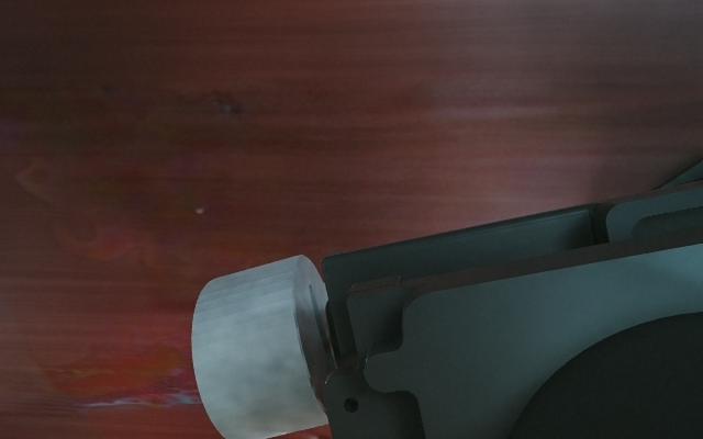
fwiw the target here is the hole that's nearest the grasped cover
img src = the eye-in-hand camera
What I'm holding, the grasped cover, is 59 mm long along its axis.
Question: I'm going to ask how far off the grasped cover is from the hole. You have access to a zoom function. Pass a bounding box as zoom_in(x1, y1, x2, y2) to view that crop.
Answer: zoom_in(200, 180, 440, 420)
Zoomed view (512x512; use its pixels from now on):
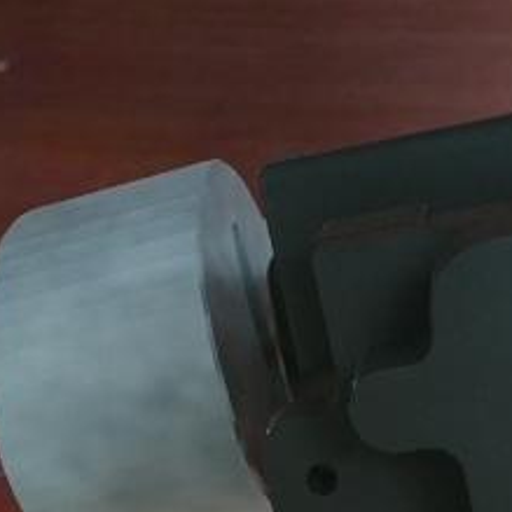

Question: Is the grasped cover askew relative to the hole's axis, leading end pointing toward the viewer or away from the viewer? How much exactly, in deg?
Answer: toward, 9°

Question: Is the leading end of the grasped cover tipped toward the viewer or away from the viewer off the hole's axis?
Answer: toward

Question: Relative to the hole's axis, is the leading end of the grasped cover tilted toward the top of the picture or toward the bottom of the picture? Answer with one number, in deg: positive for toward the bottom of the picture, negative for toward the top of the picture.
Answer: -1

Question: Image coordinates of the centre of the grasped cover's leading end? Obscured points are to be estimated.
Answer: (282, 355)

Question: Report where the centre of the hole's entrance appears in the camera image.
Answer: (261, 325)

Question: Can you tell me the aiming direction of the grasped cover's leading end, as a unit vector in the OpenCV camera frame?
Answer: [-0.98, 0.22, -0.04]

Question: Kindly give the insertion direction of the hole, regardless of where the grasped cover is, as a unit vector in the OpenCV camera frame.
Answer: [-0.96, 0.27, 0.10]

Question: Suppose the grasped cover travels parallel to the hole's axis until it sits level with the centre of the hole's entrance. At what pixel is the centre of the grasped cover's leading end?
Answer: (267, 359)

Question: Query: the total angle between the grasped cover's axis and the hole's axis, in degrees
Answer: 9°
